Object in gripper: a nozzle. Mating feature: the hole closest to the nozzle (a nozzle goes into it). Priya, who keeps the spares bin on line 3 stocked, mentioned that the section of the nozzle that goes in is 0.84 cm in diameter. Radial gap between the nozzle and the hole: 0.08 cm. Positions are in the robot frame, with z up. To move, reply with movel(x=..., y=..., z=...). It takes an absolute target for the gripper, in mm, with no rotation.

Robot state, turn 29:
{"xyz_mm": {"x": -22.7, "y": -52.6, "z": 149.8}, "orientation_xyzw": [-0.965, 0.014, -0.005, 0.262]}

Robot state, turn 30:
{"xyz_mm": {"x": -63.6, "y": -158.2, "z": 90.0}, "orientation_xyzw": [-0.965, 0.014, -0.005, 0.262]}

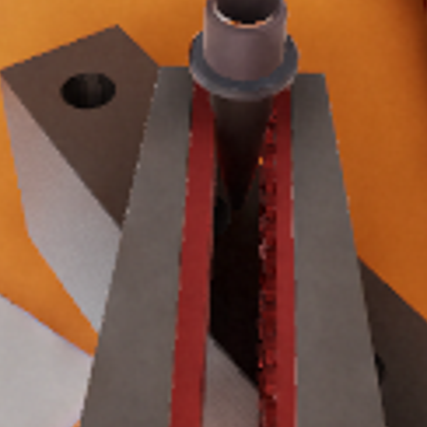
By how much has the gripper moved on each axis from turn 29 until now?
{"x": -40.9, "y": -105.6, "z": -59.8}
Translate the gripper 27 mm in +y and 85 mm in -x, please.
movel(x=-148.6, y=-131.2, z=90.0)
